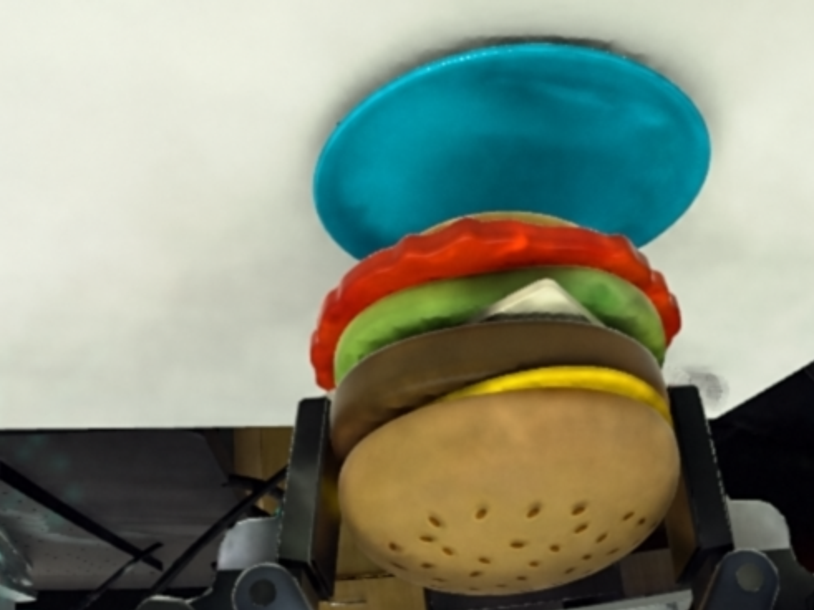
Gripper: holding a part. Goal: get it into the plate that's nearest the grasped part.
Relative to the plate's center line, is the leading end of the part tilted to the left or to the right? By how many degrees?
Left, 1°

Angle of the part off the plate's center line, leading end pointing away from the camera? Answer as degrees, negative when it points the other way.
+10

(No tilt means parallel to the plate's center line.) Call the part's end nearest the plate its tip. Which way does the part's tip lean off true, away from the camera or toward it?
Away
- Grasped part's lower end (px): (490, 301)
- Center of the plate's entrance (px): (513, 193)
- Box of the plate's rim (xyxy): [322, 56, 697, 284]
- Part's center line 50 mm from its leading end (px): (520, 503)
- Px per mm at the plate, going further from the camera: 2.3
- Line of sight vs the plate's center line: 54°

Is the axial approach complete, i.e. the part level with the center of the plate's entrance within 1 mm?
No
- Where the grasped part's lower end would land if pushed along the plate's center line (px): (475, 198)
